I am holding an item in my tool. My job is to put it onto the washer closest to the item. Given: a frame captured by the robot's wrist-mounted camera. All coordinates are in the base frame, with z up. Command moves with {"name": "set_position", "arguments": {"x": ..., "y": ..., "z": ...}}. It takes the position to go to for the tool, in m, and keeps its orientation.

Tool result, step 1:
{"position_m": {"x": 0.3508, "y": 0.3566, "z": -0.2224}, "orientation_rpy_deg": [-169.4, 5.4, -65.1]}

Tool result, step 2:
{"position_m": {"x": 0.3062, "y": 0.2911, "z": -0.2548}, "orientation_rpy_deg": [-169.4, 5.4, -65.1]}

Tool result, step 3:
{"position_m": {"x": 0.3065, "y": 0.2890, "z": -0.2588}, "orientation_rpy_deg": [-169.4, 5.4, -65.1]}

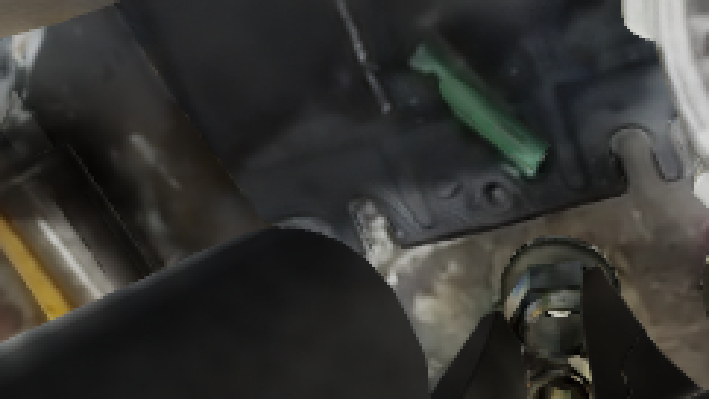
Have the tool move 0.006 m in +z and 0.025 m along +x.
{"name": "set_position", "arguments": {"x": 0.3315, "y": 0.2890, "z": -0.2528}}
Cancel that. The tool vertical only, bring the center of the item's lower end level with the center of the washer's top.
{"name": "set_position", "arguments": {"x": 0.3065, "y": 0.2890, "z": -0.2651}}
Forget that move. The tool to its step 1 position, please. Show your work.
Now at {"x": 0.3065, "y": 0.2890, "z": -0.2588}
Move by {"x": 0.0443, "y": 0.0676, "z": 0.0364}
x: 0.3065 + 0.0443 = 0.3508
y: 0.2890 + 0.0676 = 0.3566
z: -0.2588 + 0.0364 = -0.2224
Answer: {"name": "set_position", "arguments": {"x": 0.3508, "y": 0.3566, "z": -0.2224}}
